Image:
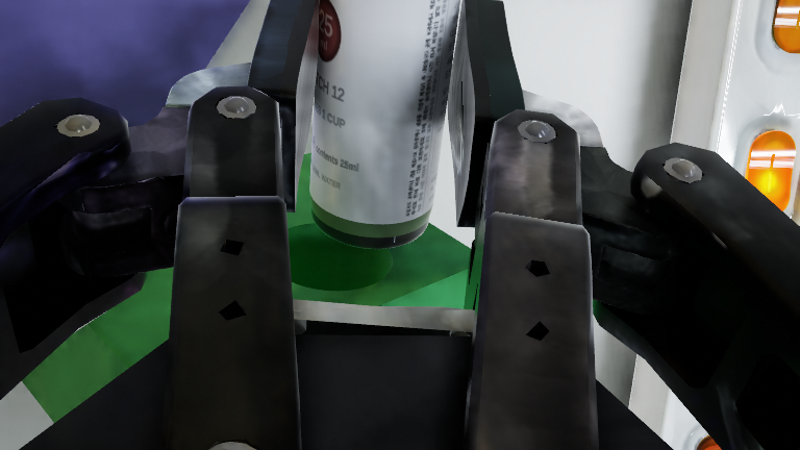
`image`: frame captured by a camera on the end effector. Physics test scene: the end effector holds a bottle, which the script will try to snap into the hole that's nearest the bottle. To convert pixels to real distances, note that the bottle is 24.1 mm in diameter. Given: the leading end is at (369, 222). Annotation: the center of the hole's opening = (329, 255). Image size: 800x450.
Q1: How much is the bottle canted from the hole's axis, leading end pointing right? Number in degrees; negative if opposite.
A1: 1
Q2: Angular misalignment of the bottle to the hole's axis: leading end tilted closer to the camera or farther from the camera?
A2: Farther
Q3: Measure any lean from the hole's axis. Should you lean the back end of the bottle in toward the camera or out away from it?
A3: away
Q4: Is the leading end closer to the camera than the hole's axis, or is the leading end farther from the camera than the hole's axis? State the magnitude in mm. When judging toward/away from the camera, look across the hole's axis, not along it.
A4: Farther, 1 mm
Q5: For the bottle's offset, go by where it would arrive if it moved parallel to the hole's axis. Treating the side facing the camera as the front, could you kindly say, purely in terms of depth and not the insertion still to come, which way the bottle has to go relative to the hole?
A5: Toward the front
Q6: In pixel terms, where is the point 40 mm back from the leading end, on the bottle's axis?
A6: (387, 26)
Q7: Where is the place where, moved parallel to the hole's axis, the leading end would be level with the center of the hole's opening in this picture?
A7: (365, 255)
